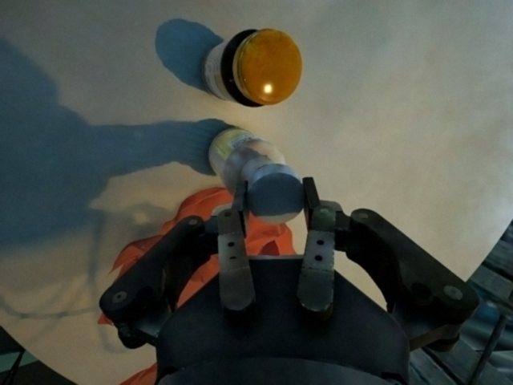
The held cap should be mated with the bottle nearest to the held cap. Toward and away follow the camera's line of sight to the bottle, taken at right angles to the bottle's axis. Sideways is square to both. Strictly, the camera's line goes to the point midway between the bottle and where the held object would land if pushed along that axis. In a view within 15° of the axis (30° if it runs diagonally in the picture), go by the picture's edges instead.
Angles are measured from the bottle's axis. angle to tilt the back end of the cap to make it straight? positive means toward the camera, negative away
-10.4°
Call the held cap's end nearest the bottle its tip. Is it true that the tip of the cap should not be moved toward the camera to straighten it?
No
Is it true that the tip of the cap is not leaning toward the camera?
Yes
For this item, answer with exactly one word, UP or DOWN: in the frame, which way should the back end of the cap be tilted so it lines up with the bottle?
UP
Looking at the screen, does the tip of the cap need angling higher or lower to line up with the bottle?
Lower
